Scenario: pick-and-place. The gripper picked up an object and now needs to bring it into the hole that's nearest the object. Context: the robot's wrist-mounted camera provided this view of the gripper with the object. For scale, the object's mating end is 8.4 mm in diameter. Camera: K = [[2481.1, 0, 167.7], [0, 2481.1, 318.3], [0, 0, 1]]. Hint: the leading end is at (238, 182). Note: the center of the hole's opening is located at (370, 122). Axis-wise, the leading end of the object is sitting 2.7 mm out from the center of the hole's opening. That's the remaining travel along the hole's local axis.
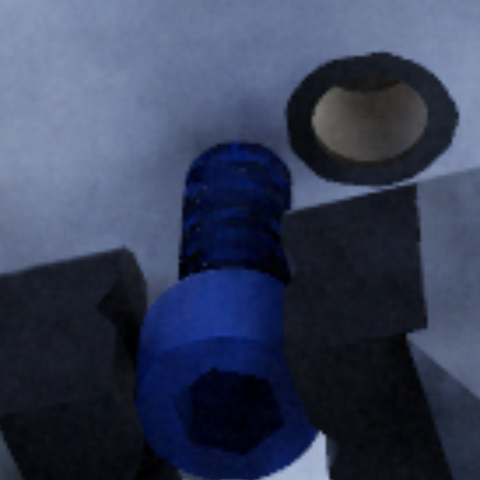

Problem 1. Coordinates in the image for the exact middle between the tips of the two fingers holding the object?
(234, 280)
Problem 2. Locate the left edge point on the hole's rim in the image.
(312, 124)
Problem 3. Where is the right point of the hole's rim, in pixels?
(428, 120)
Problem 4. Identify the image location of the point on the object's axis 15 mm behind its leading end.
(229, 298)
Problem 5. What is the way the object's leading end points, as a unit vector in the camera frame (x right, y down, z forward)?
[0.07, -0.60, 0.80]
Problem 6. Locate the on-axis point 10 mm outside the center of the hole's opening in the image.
(375, 202)
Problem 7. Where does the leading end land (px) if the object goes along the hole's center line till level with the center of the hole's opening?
(238, 161)
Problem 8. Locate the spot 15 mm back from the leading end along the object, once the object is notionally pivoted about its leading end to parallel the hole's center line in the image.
(237, 309)
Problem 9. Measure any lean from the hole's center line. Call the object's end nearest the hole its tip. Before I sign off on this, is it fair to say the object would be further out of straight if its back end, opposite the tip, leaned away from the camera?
No
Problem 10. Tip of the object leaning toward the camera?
No
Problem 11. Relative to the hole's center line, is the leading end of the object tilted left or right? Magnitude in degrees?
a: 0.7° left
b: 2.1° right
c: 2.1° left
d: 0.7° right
b
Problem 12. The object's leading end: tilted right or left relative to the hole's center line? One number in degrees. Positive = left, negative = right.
-2.1
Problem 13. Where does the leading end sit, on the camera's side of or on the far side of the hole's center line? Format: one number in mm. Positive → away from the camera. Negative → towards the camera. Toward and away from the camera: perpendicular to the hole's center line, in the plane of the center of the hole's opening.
+3.3
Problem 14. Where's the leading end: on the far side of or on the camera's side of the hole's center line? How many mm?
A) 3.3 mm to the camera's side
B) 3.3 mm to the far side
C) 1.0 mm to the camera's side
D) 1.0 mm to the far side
B
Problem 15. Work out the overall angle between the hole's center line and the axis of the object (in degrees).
4.4
